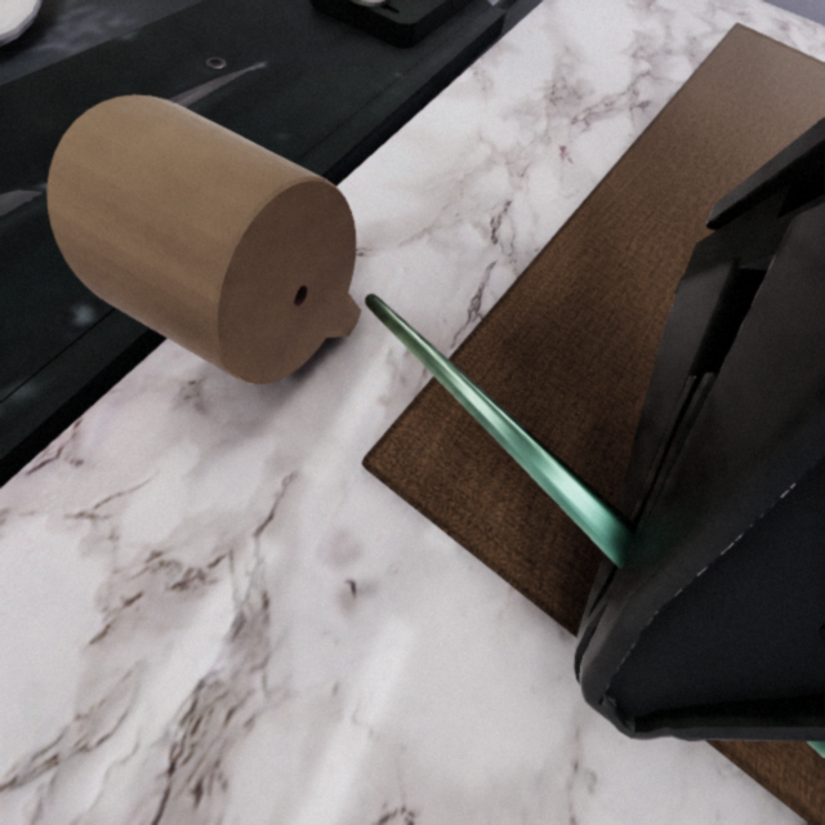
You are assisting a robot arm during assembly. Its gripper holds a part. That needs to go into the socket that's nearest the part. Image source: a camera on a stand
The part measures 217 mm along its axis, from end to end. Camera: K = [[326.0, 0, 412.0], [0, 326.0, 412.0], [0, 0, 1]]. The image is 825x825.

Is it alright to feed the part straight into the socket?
No. Swing the part's tail end 14.3° toward the top of the picture and 5.9° further from the camera, pivoting on its leading end. Move the part 6.6 mm toward the bottom of the picture and 3.1 mm further from the camera. Then push it straight in.
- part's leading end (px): (367, 296)
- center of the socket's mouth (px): (301, 296)
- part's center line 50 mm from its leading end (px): (548, 469)
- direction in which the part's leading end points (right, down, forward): [-0.70, -0.70, 0.13]
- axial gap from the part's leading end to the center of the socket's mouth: 15.2 mm
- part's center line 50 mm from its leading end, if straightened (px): (585, 414)
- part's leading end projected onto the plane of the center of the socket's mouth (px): (306, 263)
